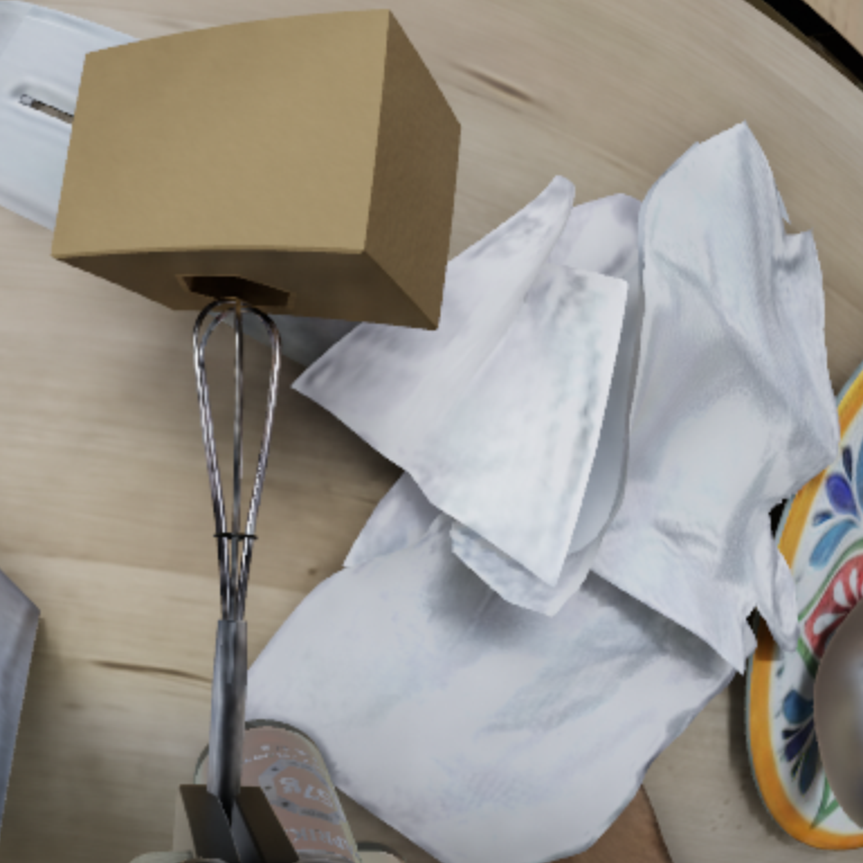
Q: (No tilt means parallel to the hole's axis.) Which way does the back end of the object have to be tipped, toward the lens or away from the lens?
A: Away from the lens
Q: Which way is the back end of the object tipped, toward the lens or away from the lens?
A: Toward the lens
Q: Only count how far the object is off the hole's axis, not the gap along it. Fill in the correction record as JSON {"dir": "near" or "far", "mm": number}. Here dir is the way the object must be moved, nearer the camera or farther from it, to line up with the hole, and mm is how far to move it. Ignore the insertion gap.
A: {"dir": "near", "mm": 3}
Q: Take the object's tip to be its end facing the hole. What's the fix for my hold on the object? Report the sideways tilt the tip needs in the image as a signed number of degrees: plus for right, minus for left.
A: 7.8°
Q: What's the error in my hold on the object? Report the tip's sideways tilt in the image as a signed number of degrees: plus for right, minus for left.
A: -7.8°
